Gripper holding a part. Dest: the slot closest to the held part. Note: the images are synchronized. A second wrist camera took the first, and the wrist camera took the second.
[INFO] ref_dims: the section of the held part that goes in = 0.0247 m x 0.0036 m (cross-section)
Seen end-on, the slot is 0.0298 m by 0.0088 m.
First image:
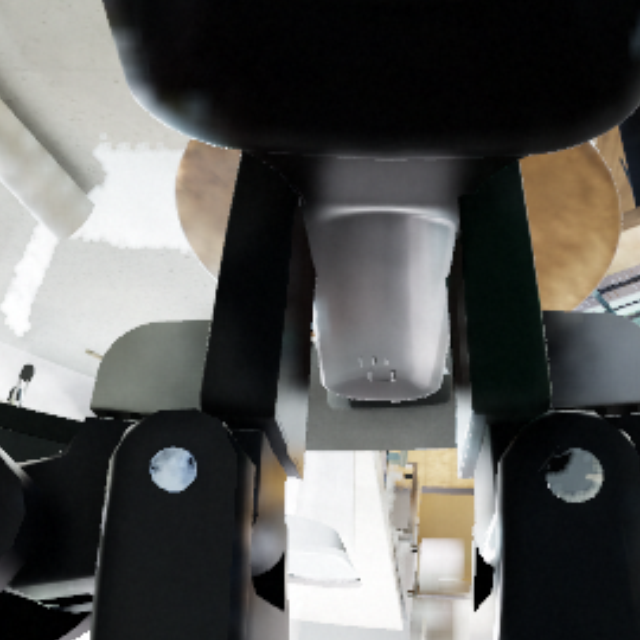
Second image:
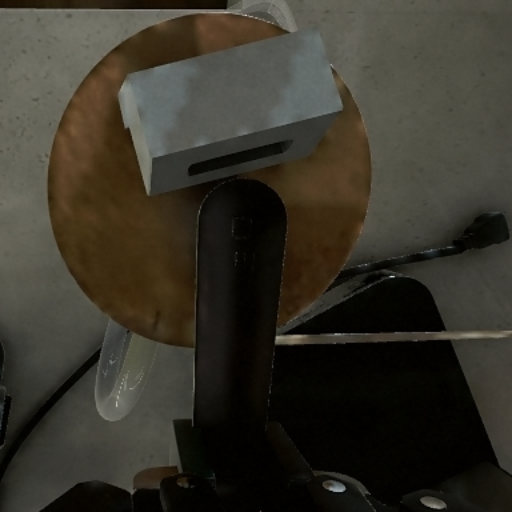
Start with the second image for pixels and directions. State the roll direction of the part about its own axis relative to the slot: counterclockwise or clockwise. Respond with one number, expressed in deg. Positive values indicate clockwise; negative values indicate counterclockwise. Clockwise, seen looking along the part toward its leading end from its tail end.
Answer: 1
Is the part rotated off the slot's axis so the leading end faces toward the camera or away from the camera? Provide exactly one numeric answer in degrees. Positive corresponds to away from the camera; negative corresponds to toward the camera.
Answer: -5
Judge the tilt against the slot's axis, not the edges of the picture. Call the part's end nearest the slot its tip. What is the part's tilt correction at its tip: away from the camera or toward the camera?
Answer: The tip needs 5° away from the camera.
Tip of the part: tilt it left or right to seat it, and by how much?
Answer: Left by 20°
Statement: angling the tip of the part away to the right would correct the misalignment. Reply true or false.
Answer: false
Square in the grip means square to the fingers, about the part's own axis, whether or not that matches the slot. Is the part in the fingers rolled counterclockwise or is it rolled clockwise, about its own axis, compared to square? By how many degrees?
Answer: Clockwise, 1°
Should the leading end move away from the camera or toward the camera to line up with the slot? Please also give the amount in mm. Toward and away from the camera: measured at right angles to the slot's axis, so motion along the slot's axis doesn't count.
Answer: Away, 1.5 mm
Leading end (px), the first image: (380, 394)
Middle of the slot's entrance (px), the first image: (387, 389)
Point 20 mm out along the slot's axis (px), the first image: (359, 384)
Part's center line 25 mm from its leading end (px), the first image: (382, 363)
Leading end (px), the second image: (245, 179)
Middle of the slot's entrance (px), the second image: (239, 158)
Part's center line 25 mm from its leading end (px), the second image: (238, 270)
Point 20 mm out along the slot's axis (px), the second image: (259, 224)
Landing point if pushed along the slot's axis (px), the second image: (238, 156)
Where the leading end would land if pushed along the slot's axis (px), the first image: (389, 395)
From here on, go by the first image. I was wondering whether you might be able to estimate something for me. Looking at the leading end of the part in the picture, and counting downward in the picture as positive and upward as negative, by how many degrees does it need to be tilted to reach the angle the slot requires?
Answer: -14°
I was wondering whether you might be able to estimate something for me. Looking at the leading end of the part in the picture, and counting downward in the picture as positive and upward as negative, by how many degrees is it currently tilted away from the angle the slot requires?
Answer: +14°
